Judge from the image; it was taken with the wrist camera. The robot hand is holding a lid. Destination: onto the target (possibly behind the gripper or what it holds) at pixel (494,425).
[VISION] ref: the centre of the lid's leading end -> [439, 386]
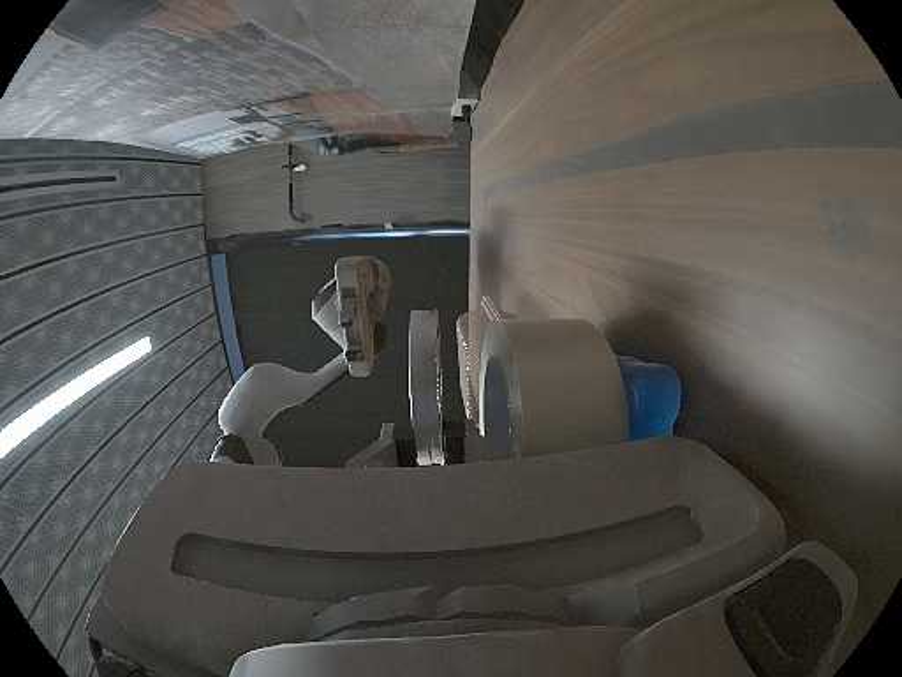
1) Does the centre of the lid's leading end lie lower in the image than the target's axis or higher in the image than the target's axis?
higher
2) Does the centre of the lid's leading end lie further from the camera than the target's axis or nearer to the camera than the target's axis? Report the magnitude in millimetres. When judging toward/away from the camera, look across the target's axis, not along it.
Hard to tell from this view: somewhere between 9 mm nearer and 13 mm further. A closer look or another angle would help.
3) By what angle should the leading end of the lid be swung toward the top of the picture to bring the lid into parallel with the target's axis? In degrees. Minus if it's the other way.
-1
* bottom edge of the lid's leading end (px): [444, 465]
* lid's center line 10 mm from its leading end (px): [421, 387]
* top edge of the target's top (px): [488, 321]
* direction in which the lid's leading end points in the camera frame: [1.00, -0.04, 0.07]
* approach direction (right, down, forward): [1.00, -0.02, 0.07]
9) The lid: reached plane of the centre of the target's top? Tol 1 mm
no
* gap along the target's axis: 29 mm
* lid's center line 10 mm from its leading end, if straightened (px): [421, 387]
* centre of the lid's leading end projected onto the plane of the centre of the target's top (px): [492, 385]
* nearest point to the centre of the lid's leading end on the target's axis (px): [441, 427]
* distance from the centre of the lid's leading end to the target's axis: 22 mm
